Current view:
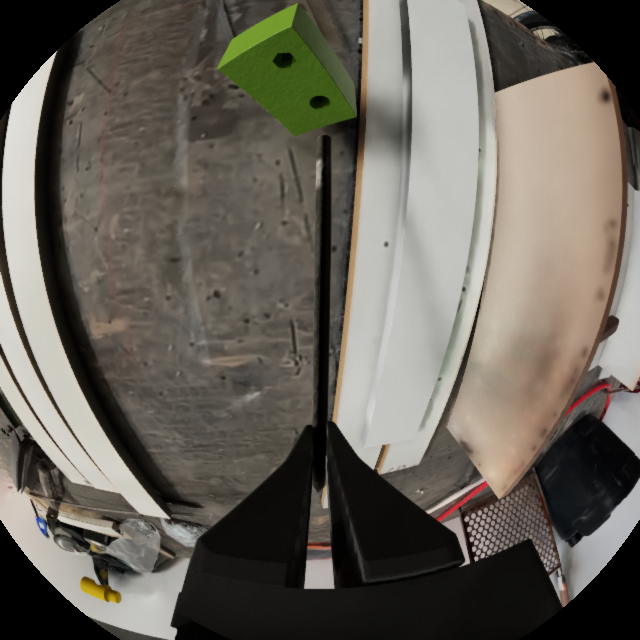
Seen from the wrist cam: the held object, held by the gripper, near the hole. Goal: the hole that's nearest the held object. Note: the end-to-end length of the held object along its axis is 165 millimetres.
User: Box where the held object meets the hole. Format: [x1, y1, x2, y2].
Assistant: [240, 70, 350, 180]
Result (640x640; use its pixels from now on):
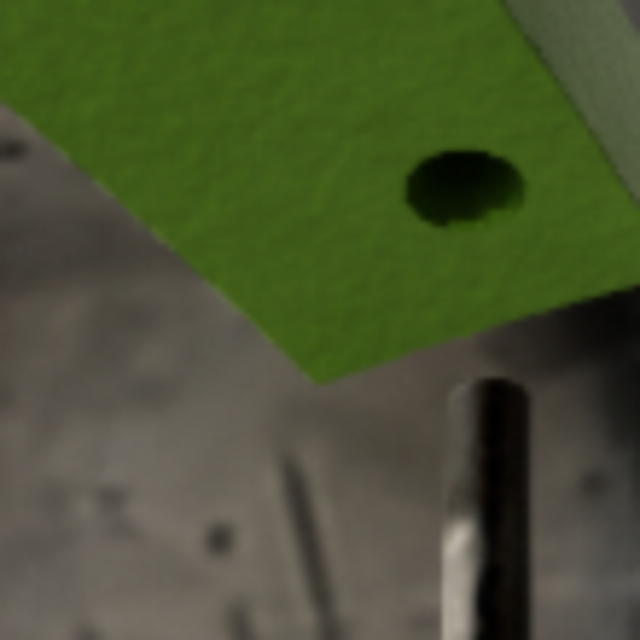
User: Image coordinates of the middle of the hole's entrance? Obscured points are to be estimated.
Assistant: x=465, y=191
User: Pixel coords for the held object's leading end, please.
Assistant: x=489, y=402
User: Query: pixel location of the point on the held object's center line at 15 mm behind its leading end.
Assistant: x=487, y=544
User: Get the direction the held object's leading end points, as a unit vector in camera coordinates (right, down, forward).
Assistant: [0.01, -1.00, -0.01]
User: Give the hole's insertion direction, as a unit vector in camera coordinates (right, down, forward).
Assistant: [0.02, -1.00, 0.03]
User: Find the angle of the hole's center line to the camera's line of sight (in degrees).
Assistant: 41
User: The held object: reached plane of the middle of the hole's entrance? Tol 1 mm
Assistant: no
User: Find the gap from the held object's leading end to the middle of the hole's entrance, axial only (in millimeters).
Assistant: 21.1
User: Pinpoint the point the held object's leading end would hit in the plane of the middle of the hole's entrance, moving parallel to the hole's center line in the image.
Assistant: x=493, y=240
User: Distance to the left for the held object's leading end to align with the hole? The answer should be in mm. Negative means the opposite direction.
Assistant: 2.5
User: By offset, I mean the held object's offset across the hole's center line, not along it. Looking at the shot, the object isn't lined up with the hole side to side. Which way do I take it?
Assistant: Left
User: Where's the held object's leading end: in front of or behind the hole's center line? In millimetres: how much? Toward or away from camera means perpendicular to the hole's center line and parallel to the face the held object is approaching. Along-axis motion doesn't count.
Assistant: 6.2 mm behind
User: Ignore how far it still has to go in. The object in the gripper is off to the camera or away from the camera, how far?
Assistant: Away from the camera, 6.2 mm.
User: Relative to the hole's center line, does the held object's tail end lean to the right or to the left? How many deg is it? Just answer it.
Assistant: 0 degrees
